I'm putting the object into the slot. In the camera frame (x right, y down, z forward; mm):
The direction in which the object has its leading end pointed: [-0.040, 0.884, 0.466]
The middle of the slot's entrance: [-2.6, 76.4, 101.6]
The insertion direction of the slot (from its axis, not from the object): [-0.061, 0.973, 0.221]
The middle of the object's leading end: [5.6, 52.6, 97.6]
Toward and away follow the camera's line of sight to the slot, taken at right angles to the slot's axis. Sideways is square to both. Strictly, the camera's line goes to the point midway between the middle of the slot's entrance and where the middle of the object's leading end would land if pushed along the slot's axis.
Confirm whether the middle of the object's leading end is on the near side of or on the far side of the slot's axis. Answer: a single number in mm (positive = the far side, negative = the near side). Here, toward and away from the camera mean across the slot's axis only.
+2
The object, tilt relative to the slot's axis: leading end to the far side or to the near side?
far side
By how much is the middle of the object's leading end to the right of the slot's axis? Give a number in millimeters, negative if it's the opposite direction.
+7
